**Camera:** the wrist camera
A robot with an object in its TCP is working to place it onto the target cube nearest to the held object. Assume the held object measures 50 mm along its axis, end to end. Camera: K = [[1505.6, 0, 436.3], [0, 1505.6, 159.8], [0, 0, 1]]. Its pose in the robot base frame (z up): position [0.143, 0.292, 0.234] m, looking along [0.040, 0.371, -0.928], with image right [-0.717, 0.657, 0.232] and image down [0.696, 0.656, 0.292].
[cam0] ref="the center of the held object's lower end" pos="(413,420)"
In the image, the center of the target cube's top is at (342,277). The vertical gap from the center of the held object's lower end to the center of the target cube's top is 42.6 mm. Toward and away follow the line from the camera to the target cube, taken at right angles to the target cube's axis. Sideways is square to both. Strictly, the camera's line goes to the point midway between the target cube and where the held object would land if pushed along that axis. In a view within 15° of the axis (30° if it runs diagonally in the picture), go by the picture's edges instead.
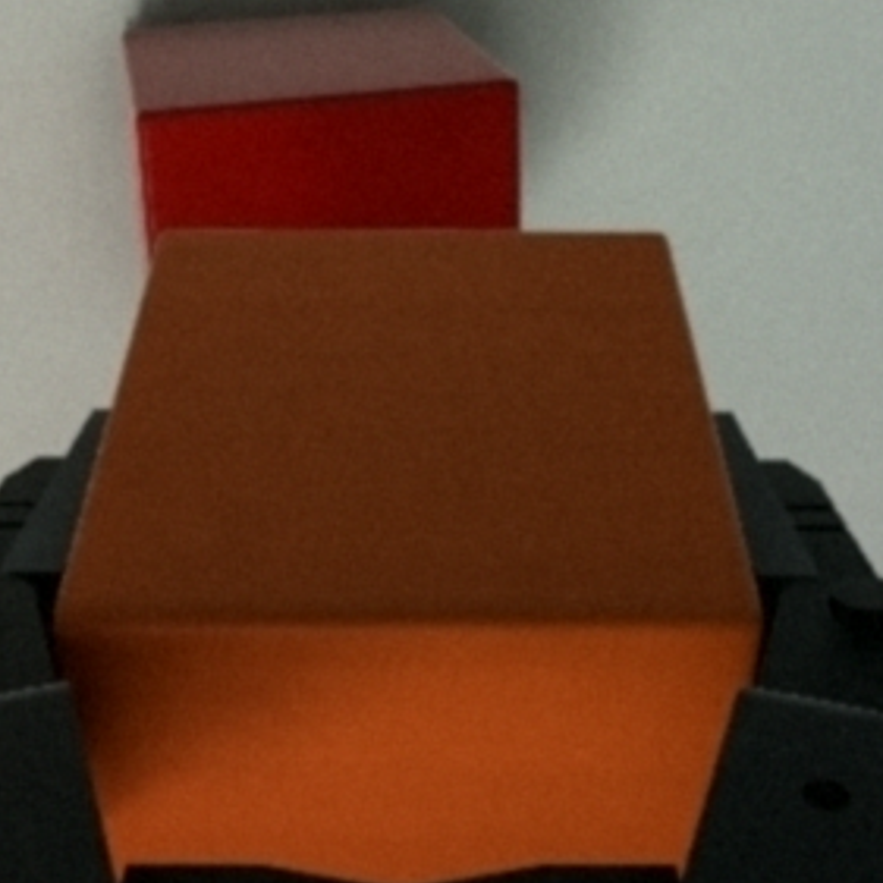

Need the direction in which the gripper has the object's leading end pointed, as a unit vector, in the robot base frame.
[-0.32, -0.02, -0.95]

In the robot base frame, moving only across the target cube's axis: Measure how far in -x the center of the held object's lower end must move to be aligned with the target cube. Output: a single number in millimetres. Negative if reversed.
-0.3

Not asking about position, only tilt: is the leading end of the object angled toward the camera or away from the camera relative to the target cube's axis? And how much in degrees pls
toward, 8°

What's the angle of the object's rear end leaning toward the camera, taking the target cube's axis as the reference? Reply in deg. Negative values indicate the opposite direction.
-8

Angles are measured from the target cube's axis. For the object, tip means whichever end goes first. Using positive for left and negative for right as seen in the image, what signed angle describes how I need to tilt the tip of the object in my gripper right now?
17°

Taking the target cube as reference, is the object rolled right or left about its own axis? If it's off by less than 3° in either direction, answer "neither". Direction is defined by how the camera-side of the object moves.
neither

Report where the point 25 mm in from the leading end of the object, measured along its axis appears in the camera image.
(411,600)

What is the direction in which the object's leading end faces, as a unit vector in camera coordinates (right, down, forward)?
[-0.01, -0.51, 0.86]

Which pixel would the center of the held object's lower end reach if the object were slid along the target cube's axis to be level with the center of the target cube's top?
(343,275)

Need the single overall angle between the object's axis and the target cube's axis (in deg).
19°
